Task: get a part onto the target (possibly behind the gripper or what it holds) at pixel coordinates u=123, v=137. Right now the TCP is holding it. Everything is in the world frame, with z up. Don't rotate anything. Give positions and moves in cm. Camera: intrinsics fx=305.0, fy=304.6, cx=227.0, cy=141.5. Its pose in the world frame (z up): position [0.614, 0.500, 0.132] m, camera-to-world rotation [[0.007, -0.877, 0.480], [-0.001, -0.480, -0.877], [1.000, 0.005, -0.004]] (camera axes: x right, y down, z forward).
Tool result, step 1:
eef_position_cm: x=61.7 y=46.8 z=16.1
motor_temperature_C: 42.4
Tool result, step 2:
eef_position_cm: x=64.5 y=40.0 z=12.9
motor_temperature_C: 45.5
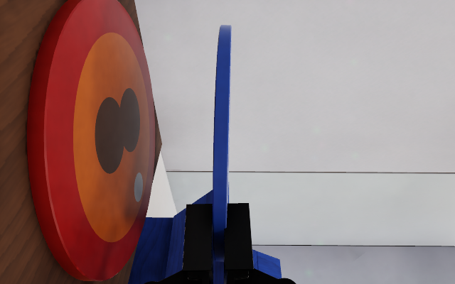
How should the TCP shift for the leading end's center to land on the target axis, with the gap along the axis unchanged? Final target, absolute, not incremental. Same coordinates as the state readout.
x=63.7 y=41.8 z=12.9
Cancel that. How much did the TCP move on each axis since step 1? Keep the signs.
x=2.8 y=-6.8 z=-3.2
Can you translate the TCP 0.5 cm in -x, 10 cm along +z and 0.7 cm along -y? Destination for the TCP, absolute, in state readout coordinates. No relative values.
x=64.0 y=39.3 z=22.9
